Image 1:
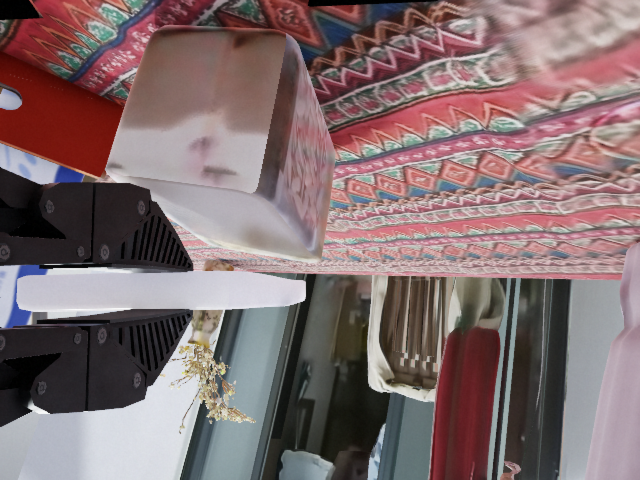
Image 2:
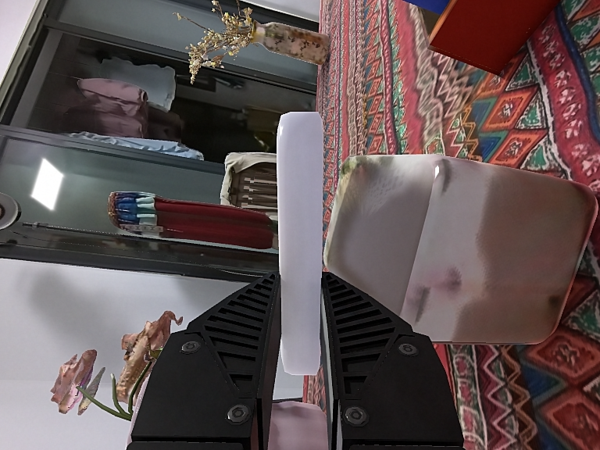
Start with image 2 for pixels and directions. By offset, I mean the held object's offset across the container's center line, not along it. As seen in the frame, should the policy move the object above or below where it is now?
Below

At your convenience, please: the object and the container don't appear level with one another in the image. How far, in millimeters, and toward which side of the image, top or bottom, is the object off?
Toward the top, 11.5 mm

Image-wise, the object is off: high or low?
High

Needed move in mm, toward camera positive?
-17.1 mm

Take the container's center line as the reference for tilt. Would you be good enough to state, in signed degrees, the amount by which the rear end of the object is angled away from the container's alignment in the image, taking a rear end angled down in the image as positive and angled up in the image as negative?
+9°

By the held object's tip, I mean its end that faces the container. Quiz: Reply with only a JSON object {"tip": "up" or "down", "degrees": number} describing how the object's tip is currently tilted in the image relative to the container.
{"tip": "up", "degrees": 9}

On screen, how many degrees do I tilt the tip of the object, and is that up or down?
9°, down

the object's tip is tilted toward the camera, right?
yes

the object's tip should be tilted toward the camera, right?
no
